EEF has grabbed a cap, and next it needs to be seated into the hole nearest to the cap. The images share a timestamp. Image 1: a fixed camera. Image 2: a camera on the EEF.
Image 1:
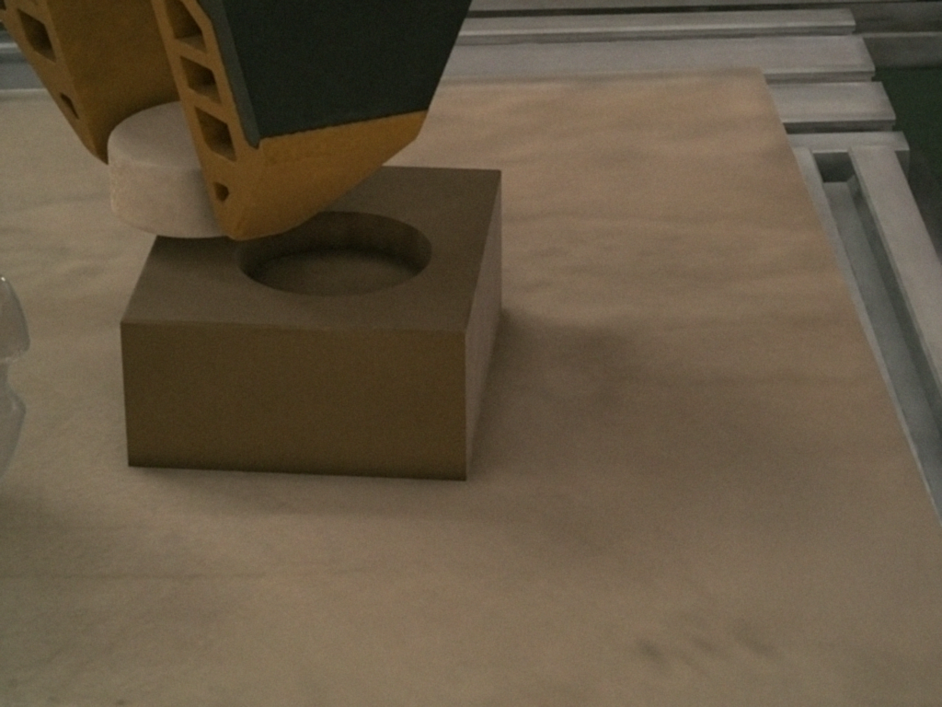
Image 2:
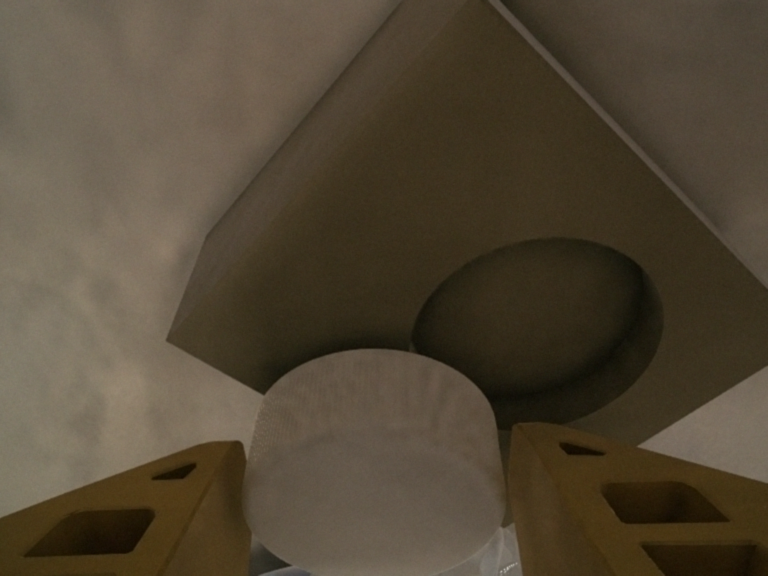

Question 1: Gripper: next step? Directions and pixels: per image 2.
Move the cap 25 mm right and 8 mm toward the camera. Then guide it straight in.
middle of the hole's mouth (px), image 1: (333, 252)
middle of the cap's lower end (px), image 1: (207, 198)
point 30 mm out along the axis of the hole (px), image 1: (329, 103)
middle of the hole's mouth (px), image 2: (535, 345)
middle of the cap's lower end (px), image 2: (375, 437)
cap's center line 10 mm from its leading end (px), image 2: (374, 494)
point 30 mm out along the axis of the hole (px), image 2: (595, 527)
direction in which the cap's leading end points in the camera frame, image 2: [0.00, -0.60, 0.80]
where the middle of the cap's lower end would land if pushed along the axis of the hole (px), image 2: (374, 408)
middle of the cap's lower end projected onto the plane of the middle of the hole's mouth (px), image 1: (208, 226)
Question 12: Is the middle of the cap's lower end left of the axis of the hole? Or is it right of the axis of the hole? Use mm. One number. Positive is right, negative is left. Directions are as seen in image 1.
-23
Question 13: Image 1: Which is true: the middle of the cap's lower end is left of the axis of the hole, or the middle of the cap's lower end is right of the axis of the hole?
left
